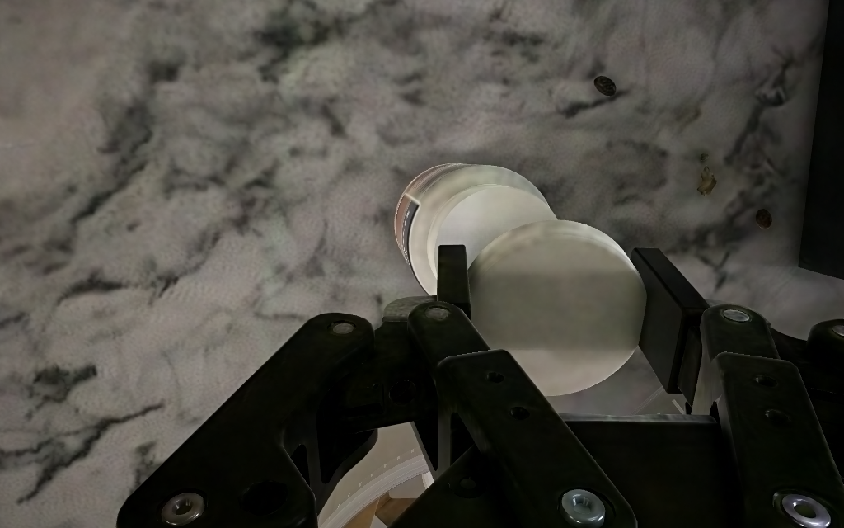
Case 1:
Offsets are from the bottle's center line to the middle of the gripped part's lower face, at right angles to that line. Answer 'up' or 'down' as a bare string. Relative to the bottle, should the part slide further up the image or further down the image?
up
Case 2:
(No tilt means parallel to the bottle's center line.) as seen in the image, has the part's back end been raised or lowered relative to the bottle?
it's been lowered.
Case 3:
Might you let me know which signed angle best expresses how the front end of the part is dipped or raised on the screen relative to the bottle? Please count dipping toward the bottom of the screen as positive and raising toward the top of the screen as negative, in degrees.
-16°
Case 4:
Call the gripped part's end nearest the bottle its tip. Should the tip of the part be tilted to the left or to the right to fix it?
The tip should be tilted to the left.
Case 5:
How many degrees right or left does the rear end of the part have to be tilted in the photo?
7° right.
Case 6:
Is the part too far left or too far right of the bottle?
right
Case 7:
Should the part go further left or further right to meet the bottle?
left
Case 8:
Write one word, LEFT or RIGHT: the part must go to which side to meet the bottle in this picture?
LEFT
